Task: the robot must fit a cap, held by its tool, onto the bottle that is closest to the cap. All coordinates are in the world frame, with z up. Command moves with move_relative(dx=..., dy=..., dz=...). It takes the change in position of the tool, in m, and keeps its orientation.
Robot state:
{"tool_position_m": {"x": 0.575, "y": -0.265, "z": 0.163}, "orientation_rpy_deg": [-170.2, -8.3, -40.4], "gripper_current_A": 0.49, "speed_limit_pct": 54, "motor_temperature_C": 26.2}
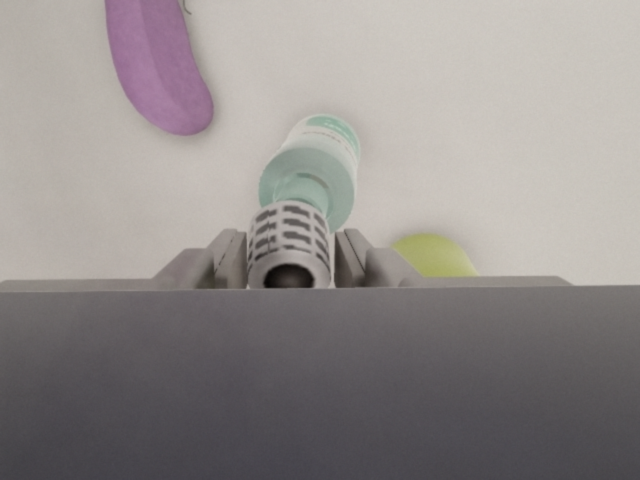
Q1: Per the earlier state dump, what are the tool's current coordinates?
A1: {"x": 0.575, "y": -0.265, "z": 0.163}

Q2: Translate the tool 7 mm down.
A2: move_relative(dx=0.000, dy=0.000, dz=-0.007)

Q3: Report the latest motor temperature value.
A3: 26.2 C
